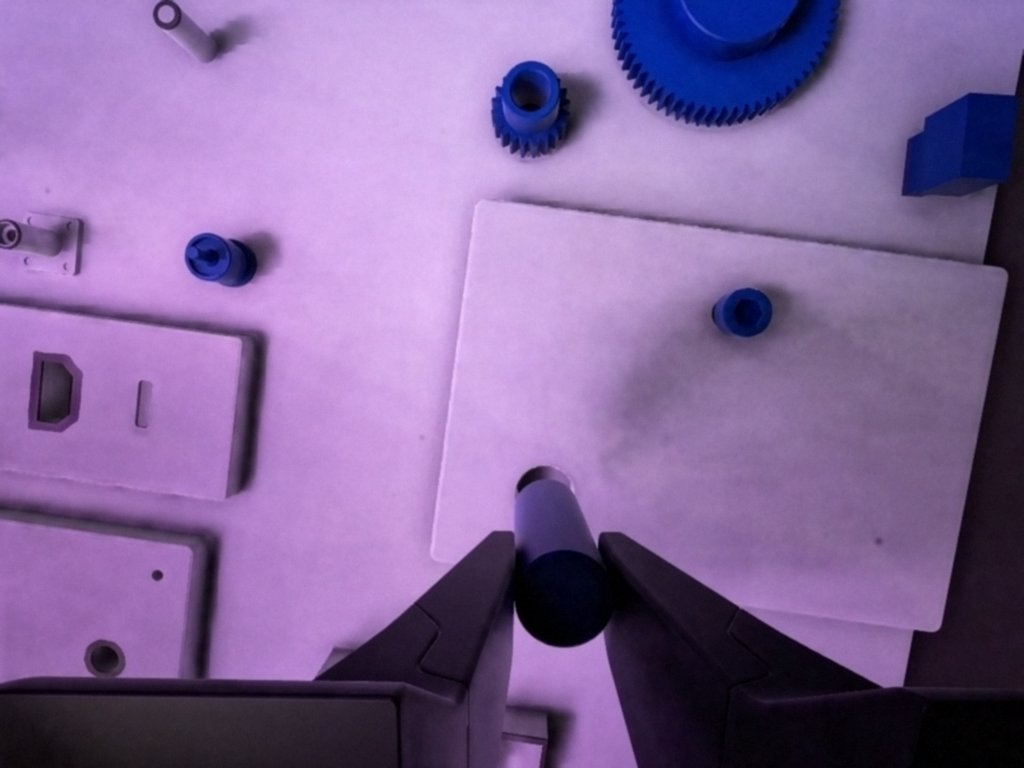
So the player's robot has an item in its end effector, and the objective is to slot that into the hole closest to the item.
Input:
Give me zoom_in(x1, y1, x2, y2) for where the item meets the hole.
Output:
zoom_in(390, 370, 660, 640)
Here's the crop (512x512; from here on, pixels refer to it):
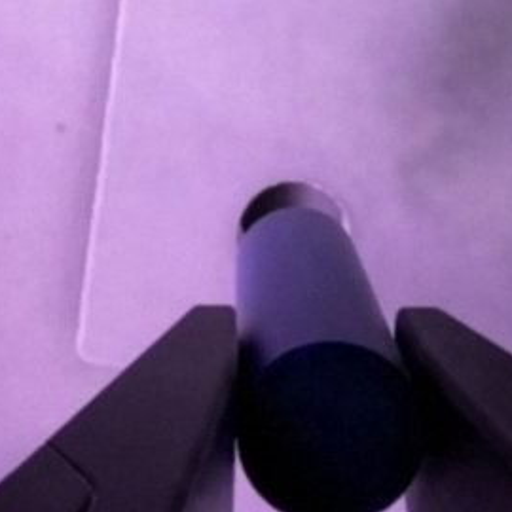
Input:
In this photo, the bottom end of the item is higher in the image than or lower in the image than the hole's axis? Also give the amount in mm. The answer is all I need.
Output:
Higher, 3.0 mm
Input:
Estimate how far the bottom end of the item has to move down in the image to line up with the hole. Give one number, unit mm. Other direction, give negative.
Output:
3.0
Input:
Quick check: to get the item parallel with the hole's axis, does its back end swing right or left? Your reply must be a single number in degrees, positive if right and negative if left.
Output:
-1
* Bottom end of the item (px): (296, 267)
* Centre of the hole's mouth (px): (293, 236)
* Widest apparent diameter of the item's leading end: 124 px
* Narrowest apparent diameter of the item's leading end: 121 px
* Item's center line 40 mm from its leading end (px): (321, 389)
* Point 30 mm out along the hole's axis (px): (301, 297)
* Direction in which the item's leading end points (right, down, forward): [0.00, -0.06, 1.00]
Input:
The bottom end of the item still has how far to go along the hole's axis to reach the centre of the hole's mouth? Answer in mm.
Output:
Hard to tell from nearly end-on: about 12 to 30 mm. A look from the side would settle it.
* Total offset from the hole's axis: 3.0 mm
